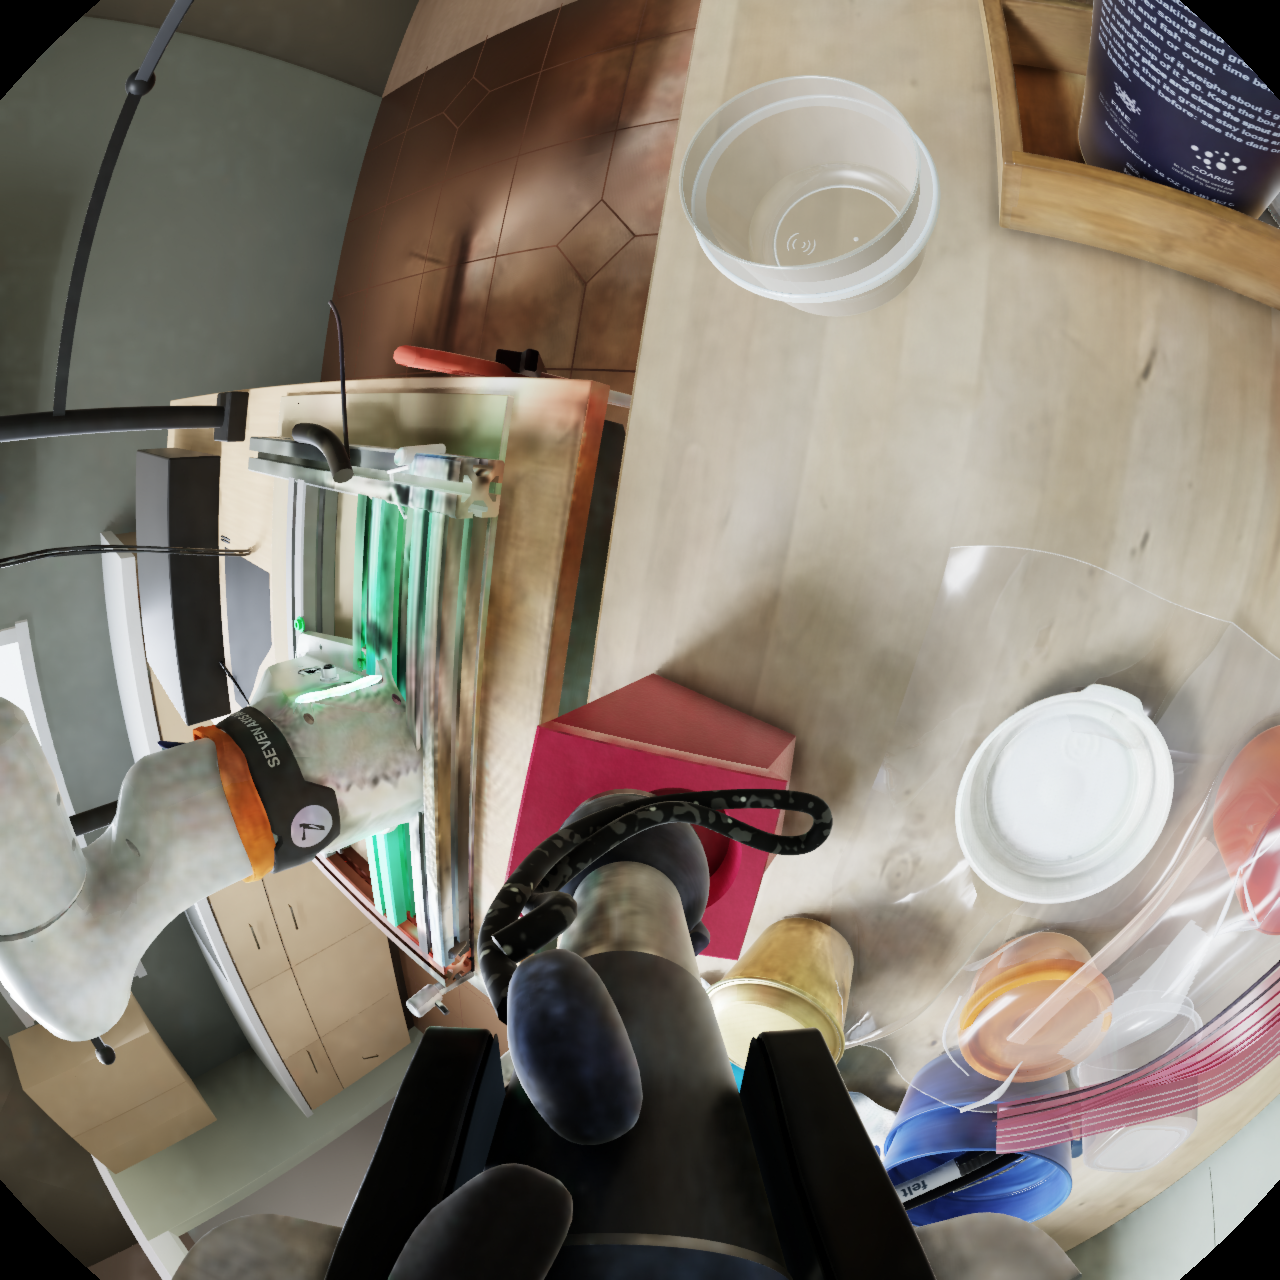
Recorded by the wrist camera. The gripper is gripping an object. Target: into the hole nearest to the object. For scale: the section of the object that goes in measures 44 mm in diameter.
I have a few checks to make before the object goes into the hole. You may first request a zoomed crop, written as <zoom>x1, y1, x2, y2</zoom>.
<zoom>290, 550, 1020, 1280</zoom>
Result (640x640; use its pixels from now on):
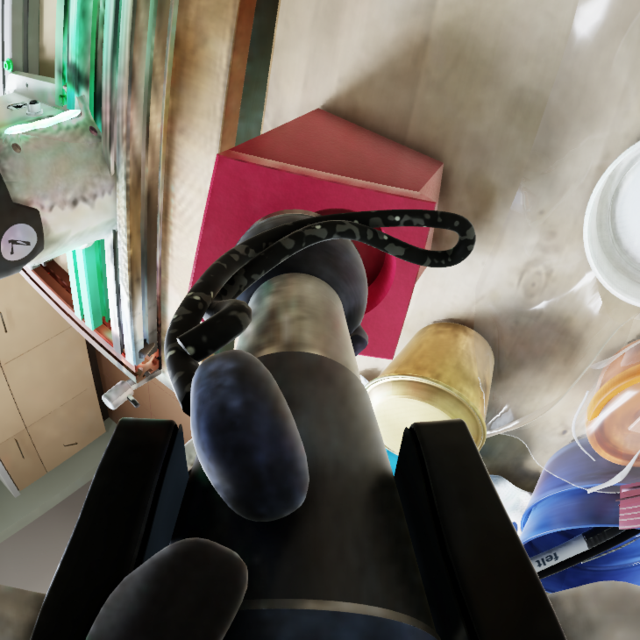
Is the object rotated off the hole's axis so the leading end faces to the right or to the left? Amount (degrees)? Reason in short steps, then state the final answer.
Leading end at (295, 268)
50 mm back along its center line: (295, 322)
If it were straight, that would be at (293, 324)
The difference has a component of 2.5 px to the right
At about 4.05 px/mm, that's 2.5 / 4.05 = 0.6 mm
Its tail end leans asin(0.6 / 50) = 1° that way, so its leading end points to the left
So: 1° left
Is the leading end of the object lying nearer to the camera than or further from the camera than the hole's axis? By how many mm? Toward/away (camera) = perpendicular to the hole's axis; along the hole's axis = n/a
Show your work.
Leading end at (295, 268), hole at (336, 266)
Gap along the axis ≈ 25.1 mm
Pushed straight in, it lands at (296, 250)
Its miss has a component of 20.3 px nearer to the camera
Scale that way ≈ 2.41 px/mm
Offset = 20.3 / 2.41 = 8.4 mm
So: 8.4 mm nearer
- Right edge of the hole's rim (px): (396, 258)
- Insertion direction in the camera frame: [-0.01, 0.09, 1.00]
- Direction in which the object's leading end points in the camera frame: [-0.02, 0.09, 1.00]
